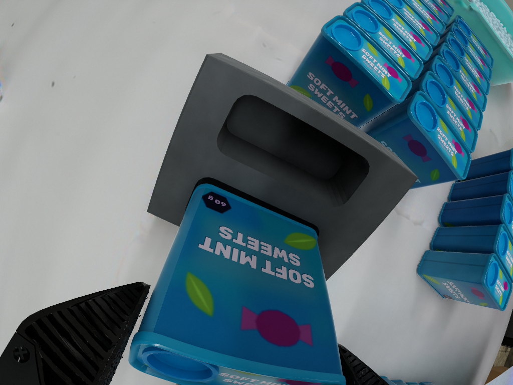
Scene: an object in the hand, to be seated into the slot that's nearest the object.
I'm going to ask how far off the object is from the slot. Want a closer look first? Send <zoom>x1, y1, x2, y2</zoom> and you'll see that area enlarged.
<zoom>130, 65, 450, 385</zoom>
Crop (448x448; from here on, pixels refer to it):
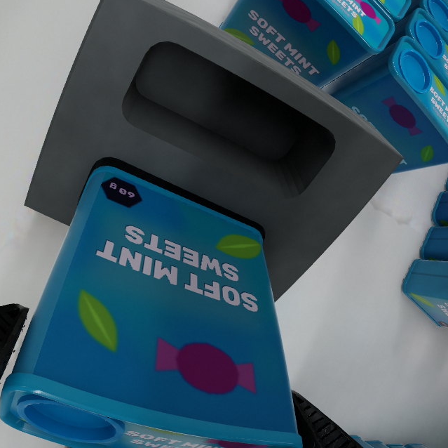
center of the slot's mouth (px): (172, 222)
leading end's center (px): (170, 228)
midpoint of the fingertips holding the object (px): (162, 333)
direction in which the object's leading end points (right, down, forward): [0.03, -0.50, 0.86]
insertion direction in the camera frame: [0.04, -0.51, 0.86]
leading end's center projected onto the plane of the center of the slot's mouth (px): (170, 225)
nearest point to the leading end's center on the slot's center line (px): (172, 225)

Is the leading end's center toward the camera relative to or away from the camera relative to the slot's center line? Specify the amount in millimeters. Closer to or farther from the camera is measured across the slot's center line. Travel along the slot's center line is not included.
away, 2 mm

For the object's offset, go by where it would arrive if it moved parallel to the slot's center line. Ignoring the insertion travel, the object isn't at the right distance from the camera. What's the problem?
It's too far from the camera.

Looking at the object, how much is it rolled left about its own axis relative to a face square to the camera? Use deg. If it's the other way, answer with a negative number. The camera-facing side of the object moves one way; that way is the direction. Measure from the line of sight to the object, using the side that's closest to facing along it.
-22

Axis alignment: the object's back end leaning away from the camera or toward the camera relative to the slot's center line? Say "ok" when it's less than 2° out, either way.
ok
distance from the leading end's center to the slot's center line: 2 mm
